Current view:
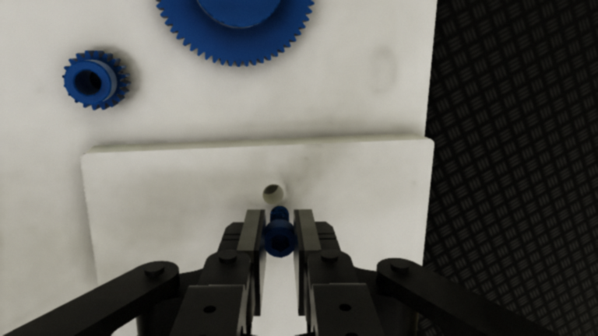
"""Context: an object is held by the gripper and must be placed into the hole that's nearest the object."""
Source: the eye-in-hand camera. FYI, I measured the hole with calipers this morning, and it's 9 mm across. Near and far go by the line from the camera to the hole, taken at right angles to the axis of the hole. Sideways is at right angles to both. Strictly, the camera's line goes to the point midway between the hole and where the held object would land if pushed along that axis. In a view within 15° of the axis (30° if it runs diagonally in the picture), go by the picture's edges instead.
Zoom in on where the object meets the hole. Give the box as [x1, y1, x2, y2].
[230, 150, 330, 250]
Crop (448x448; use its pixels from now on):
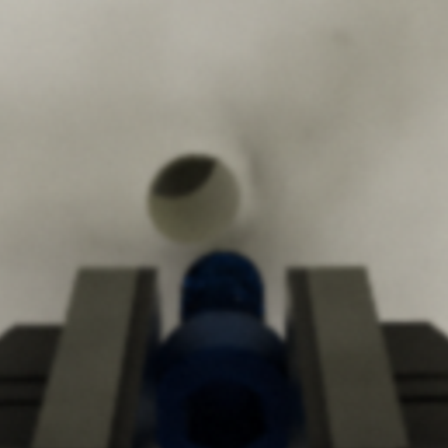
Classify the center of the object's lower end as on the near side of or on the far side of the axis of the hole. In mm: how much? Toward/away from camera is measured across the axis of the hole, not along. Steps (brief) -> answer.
Leading end at (222, 287), hole at (194, 199)
Gap along the axis ≈ 3.7 mm
Pushed straight in, it lands at (215, 272)
Its miss has a component of 75.3 px to the far side
Scale that way ≈ 9.48 px/mm
Offset = 75.3 / 9.48 = 7.9 mm
Answer: Far side, 7.9 mm
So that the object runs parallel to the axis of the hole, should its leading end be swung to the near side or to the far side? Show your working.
Leading end at (222, 287)
20 mm back along its center line: (223, 375)
If it were straight, that would be at (262, 374)
The difference has a component of 13.8 px to the near side
At about 10.46 px/mm, that's 13.8 / 10.46 = 1.3 mm
Its rear end leans asin(1.3 / 20) = 4° that way, so its leading end points to the far side
Answer: Near side
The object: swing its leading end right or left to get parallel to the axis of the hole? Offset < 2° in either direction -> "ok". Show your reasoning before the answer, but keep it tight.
Leading end at (222, 287)
20 mm back along its center line: (223, 375)
If it were straight, that would be at (262, 374)
The difference has a component of 36.0 px left
At about 11.64 px/mm, that's 36.0 / 11.64 = 3.1 mm
Its rear end leans asin(3.1 / 20) = 9° that way, so its leading end points right
Answer: Left
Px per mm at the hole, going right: 10.3
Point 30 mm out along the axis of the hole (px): (251, 321)
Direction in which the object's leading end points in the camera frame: [-0.05, -0.27, 0.96]
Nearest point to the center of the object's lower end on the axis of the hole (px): (200, 212)
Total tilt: 10°
